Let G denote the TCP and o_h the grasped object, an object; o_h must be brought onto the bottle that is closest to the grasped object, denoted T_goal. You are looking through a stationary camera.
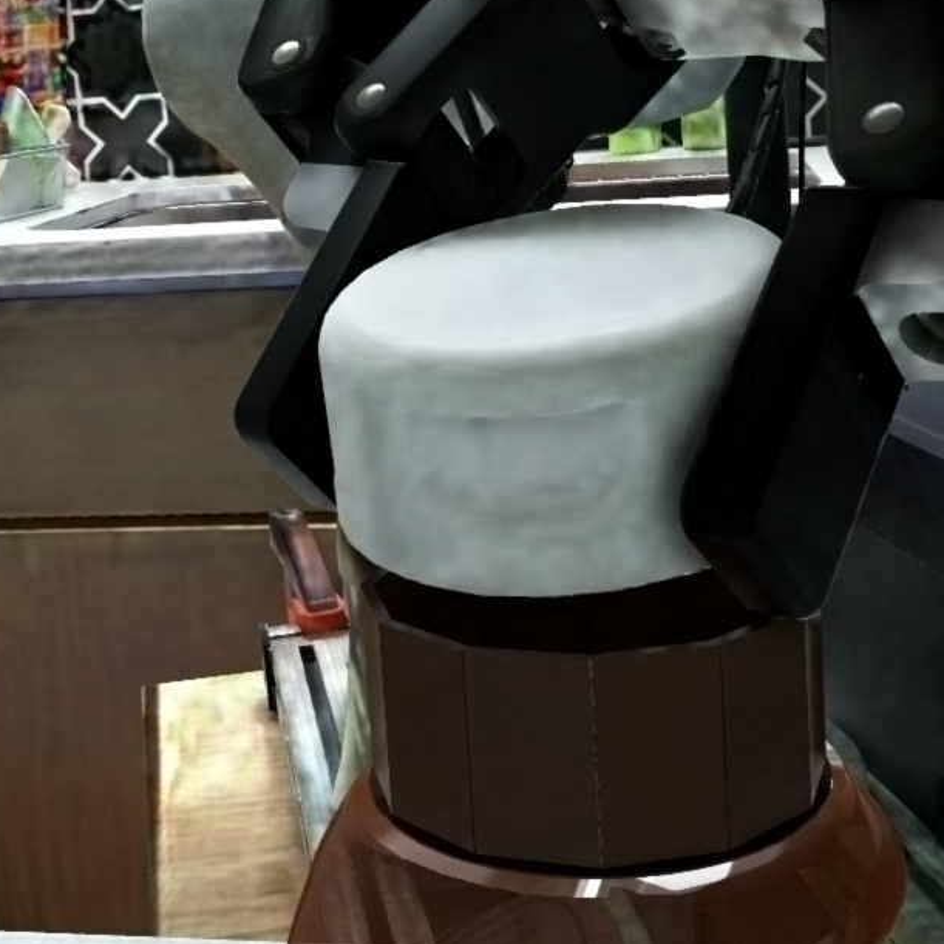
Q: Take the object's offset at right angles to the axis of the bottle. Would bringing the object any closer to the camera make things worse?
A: No
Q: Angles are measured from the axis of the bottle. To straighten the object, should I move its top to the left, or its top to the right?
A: Top to the right
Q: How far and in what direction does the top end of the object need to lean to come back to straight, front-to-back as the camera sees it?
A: 11° away from the camera
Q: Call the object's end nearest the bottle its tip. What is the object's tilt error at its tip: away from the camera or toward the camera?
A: The tip is off by 11° away from the camera.
